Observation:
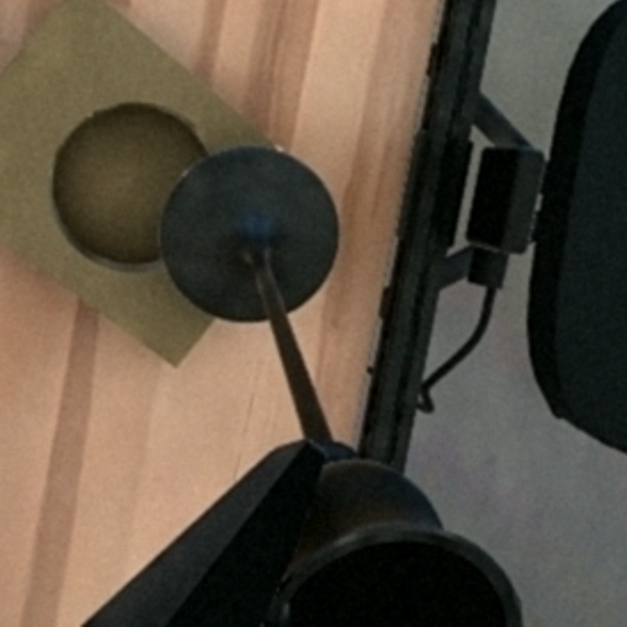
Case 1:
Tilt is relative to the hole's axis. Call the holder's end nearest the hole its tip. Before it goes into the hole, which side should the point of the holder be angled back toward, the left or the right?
It should be angled back toward the left.
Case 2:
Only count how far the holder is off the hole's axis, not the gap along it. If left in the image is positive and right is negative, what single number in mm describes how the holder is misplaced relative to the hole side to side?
-40 mm
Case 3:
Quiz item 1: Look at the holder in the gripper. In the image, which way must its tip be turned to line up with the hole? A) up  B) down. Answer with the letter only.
B
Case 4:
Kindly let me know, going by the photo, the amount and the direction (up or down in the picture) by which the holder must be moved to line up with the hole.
Up, 17 mm
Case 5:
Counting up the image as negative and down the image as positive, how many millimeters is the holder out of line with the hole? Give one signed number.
+17 mm
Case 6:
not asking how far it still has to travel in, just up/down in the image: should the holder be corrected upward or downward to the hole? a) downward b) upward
b
